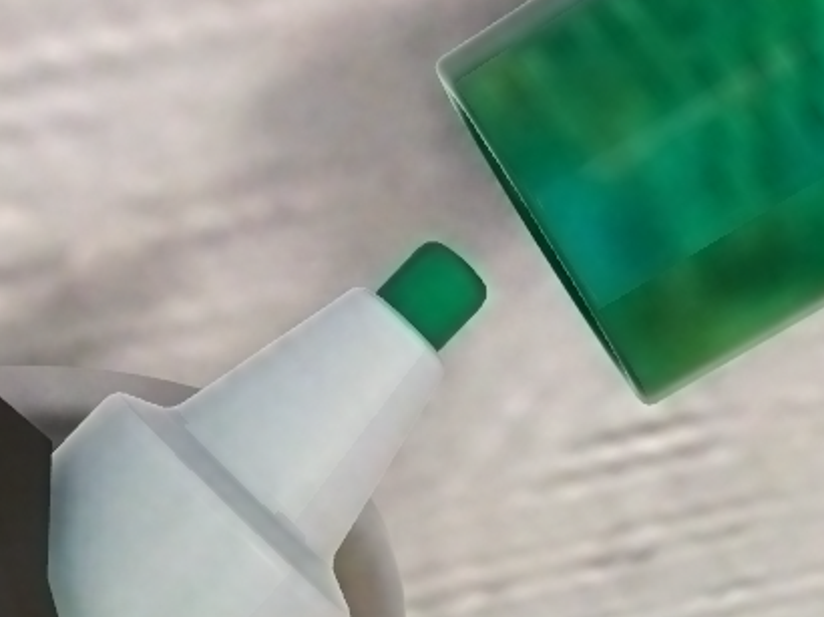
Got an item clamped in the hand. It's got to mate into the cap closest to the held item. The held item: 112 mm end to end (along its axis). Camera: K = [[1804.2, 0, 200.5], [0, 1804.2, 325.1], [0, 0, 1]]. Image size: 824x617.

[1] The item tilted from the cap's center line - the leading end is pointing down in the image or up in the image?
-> up
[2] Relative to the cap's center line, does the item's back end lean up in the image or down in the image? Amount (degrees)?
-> down, 15 degrees
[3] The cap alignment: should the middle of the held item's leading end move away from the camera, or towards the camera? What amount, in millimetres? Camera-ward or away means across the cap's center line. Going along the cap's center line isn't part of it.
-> Can't tell exactly from this view: somewhere between 5.0 mm towards and 7.0 mm away. I'd look again from closer, or from another side.
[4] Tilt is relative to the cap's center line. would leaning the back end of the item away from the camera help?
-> yes
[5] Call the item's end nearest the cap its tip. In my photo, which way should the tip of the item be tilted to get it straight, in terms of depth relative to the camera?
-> Toward the camera
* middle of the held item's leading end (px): [463, 263]
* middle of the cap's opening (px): [538, 236]
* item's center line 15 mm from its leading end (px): [211, 526]
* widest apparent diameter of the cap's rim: 333 px
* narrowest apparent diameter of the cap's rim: 11 px
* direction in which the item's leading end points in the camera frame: [0.69, -0.72, 0.02]
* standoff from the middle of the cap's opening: 3.2 mm
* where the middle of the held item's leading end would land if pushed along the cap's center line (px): [531, 222]
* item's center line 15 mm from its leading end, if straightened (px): [159, 448]
